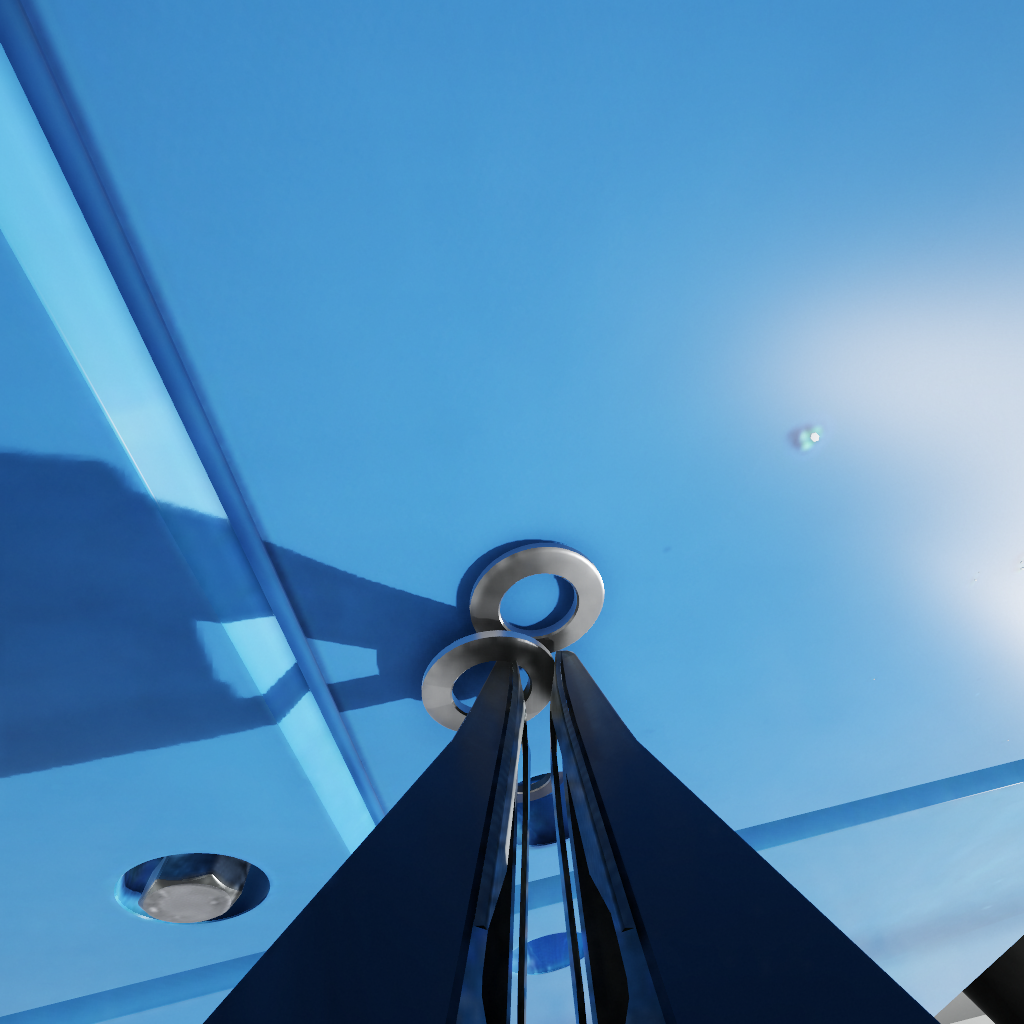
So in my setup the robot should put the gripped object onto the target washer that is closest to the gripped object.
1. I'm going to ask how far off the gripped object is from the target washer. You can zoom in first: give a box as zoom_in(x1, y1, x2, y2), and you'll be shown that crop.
zoom_in(290, 500, 730, 940)
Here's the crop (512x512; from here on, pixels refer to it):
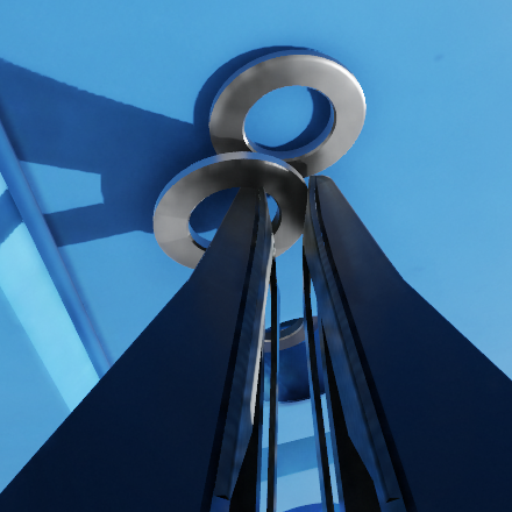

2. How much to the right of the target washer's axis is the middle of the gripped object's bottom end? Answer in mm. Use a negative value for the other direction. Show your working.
Leading end at (233, 210), target washer at (290, 125)
Gap along the axis ≈ 3.6 mm
Pushed straight on, it lands at (231, 196)
Its miss has a component of 72.9 px to the left
Scale that way ≈ 5.19 px/mm
Offset = 72.9 / 5.19 = 14.0 mm
Answer: -14.0

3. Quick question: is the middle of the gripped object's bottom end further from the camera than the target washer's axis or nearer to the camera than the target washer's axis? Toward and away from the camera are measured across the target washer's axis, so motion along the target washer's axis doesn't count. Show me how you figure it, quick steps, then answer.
Leading end at (233, 210), target washer at (290, 125)
Gap along the axis ≈ 3.6 mm
Pushed straight on, it lands at (231, 196)
Its miss has a component of 54.9 px further from the camera
Scale that way ≈ 3.86 px/mm
Offset = 54.9 / 3.86 = 14.2 mm
Answer: Further

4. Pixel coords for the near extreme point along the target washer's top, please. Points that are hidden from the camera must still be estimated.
(278, 58)

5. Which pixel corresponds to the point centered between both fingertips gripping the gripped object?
(284, 205)

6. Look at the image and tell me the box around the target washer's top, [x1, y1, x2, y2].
[210, 56, 367, 185]

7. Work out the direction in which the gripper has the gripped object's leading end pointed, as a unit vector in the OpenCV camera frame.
[-0.16, -0.45, 0.88]

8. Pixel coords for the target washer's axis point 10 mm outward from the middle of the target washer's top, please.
(302, 163)

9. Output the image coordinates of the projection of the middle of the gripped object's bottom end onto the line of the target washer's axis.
(294, 138)

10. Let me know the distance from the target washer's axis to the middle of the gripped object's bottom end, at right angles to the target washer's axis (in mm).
20.0
